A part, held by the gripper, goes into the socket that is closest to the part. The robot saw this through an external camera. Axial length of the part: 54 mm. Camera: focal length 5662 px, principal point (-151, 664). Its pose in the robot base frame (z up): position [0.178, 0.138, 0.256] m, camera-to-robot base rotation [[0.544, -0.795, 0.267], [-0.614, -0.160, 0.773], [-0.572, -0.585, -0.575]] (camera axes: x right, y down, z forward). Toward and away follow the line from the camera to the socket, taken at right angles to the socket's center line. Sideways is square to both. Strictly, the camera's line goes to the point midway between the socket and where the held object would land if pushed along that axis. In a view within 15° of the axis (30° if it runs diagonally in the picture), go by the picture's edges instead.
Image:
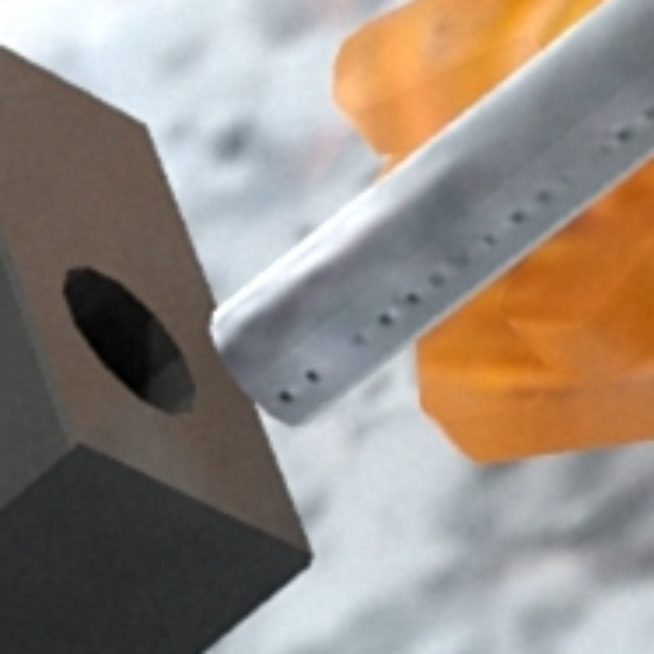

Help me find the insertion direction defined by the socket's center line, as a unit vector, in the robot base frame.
[-0.71, 0.68, -0.21]
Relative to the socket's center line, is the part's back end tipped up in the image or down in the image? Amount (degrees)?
Down, 1.8°
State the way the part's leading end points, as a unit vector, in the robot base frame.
[-0.70, 0.69, -0.18]
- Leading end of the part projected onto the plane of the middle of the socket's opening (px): (195, 423)
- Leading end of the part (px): (260, 368)
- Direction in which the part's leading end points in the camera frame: [-0.70, 0.55, 0.45]
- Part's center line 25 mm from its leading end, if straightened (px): (598, 84)
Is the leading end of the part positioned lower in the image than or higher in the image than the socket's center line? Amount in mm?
Lower, 6 mm
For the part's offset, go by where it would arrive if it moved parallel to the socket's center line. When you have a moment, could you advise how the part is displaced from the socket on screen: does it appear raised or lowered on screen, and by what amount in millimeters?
Lowered, 6 mm
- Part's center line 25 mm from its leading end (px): (608, 95)
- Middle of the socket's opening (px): (129, 340)
